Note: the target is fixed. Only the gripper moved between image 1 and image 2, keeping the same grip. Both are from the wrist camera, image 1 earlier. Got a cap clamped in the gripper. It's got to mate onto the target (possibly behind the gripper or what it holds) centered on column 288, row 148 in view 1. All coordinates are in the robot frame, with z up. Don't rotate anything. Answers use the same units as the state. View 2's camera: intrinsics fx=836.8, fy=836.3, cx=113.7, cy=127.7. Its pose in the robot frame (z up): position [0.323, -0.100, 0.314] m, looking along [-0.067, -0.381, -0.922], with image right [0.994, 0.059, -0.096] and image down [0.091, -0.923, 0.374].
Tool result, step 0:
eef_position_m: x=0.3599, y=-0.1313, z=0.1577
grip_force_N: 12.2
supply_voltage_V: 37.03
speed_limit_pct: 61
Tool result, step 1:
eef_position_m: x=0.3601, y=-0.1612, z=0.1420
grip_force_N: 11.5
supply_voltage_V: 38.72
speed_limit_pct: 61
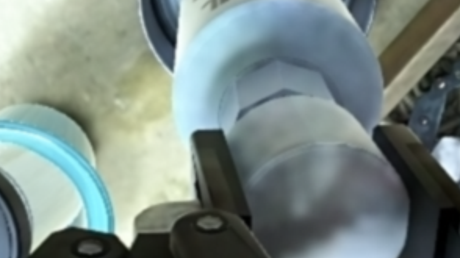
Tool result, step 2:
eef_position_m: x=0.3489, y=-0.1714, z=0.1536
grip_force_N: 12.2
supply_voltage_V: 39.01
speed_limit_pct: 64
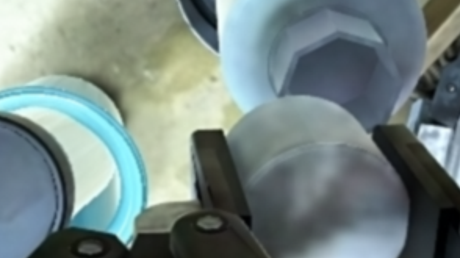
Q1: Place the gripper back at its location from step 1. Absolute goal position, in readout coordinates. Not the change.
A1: x=0.3601, y=-0.1612, z=0.1420
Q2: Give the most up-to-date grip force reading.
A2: 12.2 N
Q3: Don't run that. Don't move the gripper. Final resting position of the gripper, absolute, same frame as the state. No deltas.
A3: x=0.3489, y=-0.1714, z=0.1536
